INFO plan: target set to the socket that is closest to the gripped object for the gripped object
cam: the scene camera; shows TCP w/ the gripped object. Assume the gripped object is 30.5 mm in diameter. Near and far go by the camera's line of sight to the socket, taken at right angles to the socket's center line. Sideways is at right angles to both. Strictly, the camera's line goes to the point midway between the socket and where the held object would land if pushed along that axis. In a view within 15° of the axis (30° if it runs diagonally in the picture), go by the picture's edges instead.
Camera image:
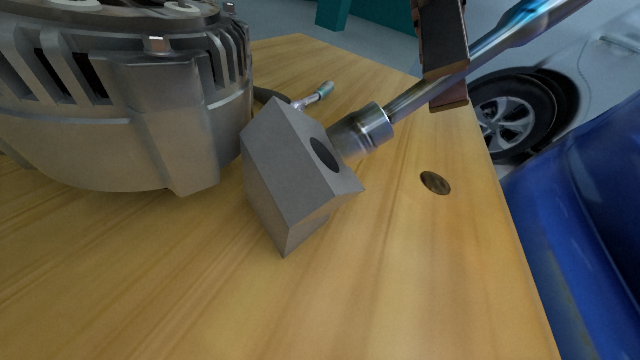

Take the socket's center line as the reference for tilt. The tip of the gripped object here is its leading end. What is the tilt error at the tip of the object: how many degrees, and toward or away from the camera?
7° toward the camera
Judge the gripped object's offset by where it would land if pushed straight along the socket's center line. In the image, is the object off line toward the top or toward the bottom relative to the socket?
Toward the bottom
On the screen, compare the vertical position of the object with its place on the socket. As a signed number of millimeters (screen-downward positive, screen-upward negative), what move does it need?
-1.7 mm
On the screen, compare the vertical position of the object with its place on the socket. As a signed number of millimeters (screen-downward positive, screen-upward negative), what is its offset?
+1.7 mm
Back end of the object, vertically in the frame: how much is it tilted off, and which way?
7°, down
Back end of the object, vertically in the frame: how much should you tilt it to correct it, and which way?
7°, up
